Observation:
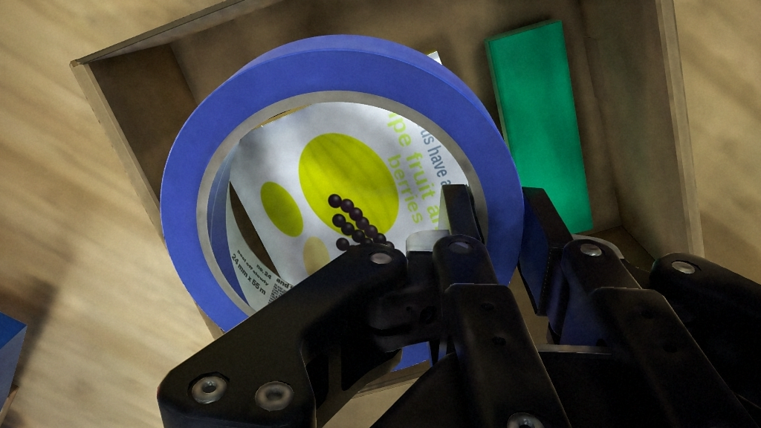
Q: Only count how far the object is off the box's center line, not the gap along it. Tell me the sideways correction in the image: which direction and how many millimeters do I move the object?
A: Right, 22.7 mm

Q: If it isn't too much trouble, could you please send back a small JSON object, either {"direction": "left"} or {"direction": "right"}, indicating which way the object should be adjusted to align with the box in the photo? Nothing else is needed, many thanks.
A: {"direction": "right"}

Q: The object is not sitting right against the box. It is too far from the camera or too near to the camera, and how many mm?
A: Too near to the camera, by 1.6 mm.

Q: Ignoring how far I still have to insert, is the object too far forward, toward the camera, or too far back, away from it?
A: It's too far forward.

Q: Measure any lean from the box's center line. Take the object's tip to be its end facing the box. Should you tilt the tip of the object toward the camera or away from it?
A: away
